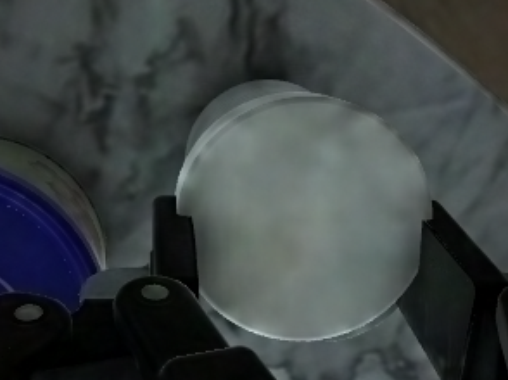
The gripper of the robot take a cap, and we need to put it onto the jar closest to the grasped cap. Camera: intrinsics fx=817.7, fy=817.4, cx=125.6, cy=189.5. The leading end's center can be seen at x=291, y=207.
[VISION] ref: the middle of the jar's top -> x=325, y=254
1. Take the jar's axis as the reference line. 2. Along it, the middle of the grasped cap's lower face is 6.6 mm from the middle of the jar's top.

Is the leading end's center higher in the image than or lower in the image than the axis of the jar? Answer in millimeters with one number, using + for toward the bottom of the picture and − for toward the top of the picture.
-12.0

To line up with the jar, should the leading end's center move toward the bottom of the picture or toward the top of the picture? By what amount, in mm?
12.0 mm down

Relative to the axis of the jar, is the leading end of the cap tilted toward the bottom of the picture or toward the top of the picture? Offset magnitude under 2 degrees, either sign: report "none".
down

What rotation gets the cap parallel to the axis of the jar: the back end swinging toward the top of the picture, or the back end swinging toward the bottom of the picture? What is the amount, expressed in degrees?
5 degrees down

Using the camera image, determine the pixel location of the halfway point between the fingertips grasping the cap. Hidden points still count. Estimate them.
x=287, y=236

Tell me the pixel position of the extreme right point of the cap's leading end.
x=410, y=208

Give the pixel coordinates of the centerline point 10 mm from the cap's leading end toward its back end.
x=301, y=218

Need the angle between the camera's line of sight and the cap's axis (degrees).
15

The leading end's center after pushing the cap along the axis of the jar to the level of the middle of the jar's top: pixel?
x=286, y=199

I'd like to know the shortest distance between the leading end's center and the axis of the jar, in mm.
14.9
